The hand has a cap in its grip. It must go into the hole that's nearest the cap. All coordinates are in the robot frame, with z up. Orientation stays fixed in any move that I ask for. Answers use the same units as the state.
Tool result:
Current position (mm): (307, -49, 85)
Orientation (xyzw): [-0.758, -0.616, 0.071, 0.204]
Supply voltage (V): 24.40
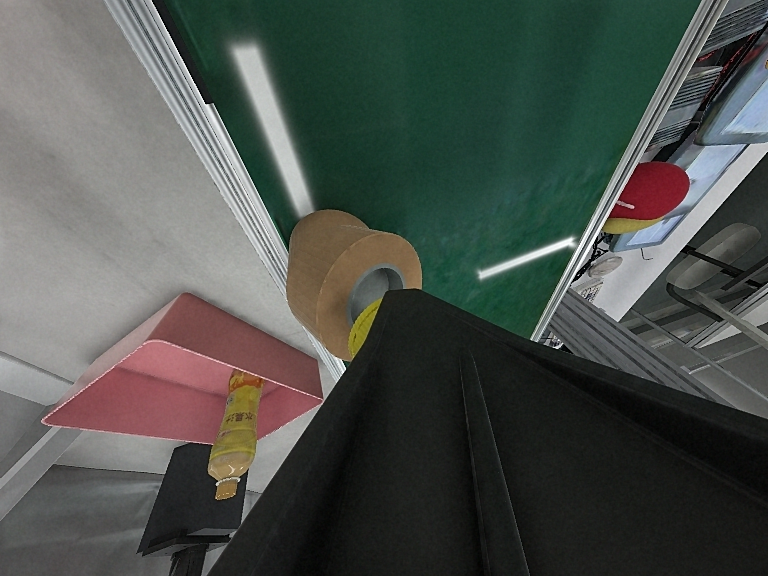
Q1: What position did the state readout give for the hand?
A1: (307, -49, 85)

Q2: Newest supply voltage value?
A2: 24.40 V
